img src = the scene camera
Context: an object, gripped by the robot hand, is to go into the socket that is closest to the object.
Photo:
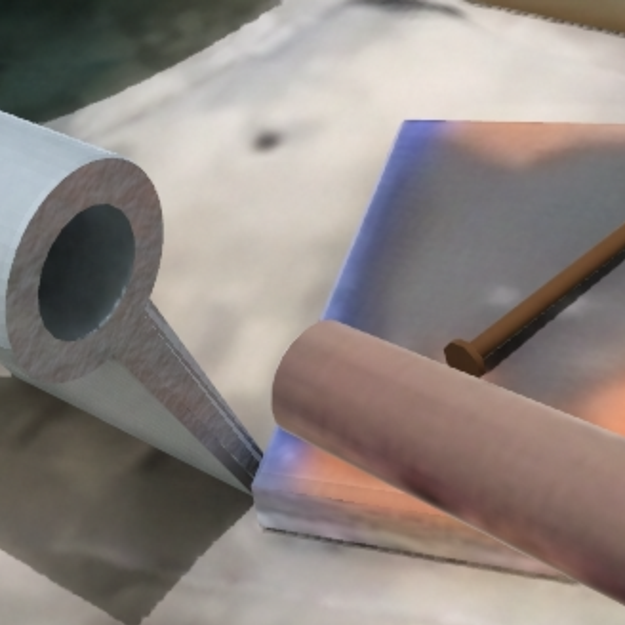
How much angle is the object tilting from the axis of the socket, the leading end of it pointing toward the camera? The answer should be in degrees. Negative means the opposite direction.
-4

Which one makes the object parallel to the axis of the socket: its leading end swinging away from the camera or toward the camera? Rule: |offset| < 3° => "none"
Toward

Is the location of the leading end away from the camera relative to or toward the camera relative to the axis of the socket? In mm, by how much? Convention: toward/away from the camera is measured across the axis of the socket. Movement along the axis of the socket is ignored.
0.1 mm toward

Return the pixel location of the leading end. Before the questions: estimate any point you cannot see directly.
(302, 372)

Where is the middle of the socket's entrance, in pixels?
(87, 274)

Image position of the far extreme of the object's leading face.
(330, 384)

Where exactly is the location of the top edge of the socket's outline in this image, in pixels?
(116, 206)

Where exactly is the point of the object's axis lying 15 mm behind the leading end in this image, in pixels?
(452, 441)

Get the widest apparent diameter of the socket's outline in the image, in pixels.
144

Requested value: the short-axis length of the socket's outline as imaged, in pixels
86

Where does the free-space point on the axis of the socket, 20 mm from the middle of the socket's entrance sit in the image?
(260, 349)

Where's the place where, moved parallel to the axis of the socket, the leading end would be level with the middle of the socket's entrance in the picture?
(85, 277)

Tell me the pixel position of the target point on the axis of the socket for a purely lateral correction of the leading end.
(304, 368)
